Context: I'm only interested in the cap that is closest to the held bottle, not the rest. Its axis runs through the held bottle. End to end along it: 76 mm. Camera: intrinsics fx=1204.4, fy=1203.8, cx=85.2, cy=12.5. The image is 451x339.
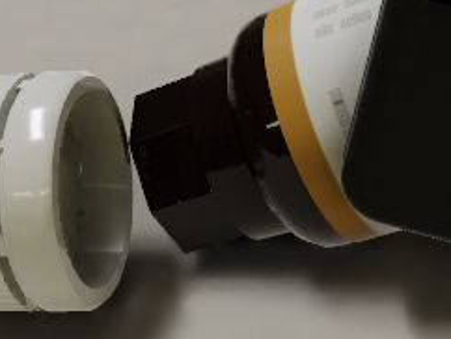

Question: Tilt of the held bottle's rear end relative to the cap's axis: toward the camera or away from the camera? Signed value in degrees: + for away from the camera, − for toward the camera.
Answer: -7.1
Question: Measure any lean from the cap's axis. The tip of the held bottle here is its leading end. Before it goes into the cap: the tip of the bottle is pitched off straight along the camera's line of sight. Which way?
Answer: Away from the lens
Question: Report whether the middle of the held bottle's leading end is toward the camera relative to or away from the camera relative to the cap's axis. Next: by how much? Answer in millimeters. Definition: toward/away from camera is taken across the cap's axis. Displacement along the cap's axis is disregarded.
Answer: Away, 13.0 mm
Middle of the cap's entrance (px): [95, 188]
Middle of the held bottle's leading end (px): [172, 171]
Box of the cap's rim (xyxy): [57, 91, 128, 288]
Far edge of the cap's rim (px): [128, 187]
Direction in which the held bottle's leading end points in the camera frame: [-0.84, 0.35, 0.42]
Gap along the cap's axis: 3.6 mm
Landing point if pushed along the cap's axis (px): [139, 172]
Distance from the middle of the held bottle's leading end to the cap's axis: 13.1 mm
